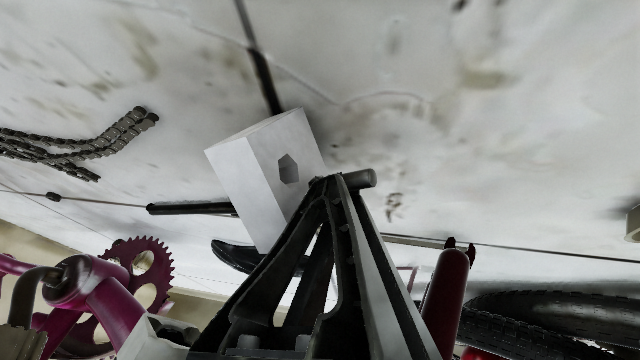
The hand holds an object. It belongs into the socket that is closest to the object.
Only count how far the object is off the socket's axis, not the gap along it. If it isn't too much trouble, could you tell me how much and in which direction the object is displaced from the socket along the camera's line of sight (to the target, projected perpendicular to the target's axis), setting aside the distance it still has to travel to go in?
7.8 mm away from the camera
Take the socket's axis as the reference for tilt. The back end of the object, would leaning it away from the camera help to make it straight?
Yes
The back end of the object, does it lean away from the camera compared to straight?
No
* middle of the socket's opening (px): (289, 171)
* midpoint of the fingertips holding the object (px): (337, 188)
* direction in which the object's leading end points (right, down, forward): [-0.80, 0.17, 0.57]
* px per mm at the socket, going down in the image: 2.1
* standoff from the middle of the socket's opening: 6.9 mm
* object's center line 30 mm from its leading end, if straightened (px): (372, 179)
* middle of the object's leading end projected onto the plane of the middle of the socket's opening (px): (302, 190)
